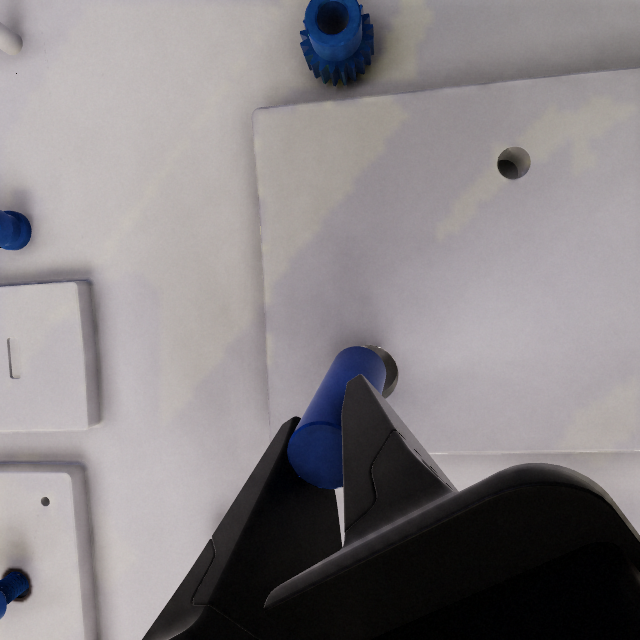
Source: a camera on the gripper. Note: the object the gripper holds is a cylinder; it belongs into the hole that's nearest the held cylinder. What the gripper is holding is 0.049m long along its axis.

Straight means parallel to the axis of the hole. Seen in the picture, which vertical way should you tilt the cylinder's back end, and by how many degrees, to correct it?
Up, 12°
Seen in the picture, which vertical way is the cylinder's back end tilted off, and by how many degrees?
Down, 12°
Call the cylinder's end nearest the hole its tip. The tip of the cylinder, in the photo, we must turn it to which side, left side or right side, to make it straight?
left
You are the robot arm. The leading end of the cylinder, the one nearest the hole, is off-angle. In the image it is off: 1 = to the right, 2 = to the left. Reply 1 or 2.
1
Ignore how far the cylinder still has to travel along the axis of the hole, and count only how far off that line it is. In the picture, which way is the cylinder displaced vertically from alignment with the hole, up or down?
Up
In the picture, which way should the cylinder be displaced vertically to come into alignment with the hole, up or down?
Down
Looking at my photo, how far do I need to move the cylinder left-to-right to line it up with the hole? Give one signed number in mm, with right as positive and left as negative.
+3 mm
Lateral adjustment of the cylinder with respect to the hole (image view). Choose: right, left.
Right
